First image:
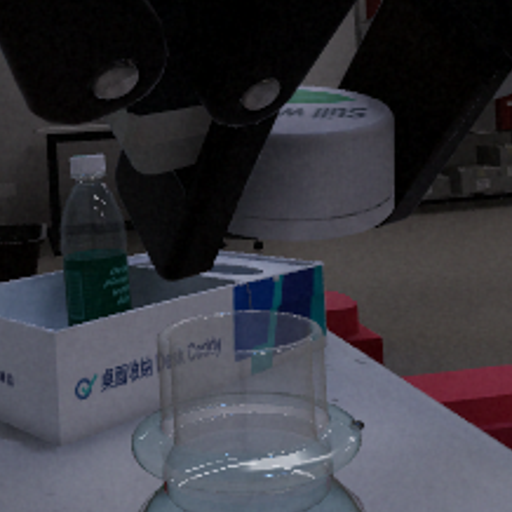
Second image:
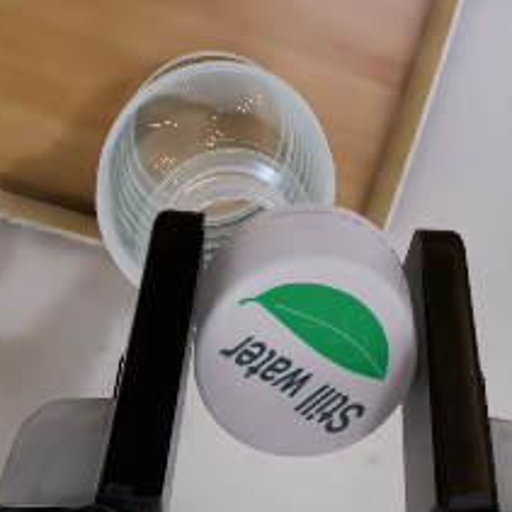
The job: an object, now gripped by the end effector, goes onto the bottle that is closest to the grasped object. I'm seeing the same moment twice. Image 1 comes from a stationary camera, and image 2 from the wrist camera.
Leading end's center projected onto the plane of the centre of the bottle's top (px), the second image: (289, 262)
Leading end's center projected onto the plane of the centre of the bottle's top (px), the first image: (295, 318)
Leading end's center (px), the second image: (304, 298)

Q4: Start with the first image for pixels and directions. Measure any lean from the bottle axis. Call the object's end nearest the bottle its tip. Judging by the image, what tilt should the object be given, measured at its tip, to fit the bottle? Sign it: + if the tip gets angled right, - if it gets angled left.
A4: 3°

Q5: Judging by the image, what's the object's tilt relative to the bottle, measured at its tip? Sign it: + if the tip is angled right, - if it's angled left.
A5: -3°
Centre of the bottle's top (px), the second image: (231, 262)
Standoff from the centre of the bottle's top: 18.8 mm
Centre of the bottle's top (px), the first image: (239, 329)

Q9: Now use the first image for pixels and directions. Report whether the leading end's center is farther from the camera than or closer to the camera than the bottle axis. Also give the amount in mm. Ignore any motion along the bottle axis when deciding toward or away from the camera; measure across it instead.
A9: 5.6 mm farther

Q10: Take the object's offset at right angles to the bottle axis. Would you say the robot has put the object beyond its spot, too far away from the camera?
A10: Yes
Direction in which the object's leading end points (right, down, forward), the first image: [0.02, 0.97, 0.25]

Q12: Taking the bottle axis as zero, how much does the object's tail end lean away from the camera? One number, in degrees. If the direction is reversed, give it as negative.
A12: -15

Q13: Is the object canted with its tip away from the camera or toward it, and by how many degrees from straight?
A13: Tip away from the camera, 15°
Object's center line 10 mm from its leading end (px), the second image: (306, 337)
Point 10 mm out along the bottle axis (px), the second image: (235, 279)
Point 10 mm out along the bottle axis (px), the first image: (235, 264)
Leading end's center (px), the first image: (288, 200)

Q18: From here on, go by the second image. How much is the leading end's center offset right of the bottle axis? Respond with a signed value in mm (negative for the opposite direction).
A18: 9.7

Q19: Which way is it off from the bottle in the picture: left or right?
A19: Right
